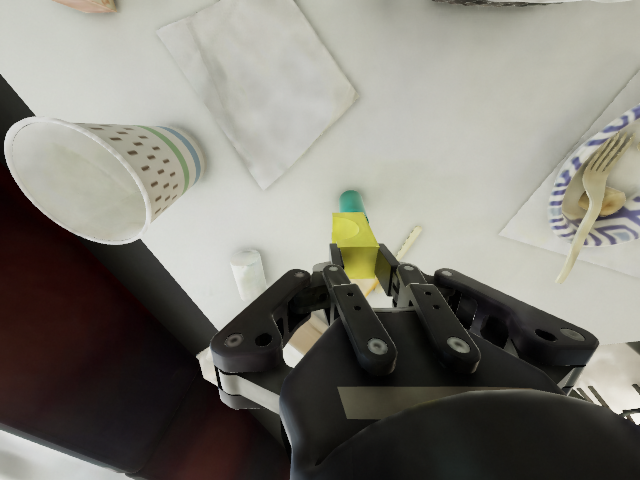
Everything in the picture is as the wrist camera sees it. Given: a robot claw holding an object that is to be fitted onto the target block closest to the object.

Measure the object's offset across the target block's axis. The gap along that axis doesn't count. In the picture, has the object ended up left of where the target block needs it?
Yes
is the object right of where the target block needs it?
no
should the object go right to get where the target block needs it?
yes
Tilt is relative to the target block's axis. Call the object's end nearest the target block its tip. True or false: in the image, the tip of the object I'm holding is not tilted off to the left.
False
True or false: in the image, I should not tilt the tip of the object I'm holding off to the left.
True
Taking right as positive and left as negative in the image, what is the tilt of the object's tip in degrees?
-4°
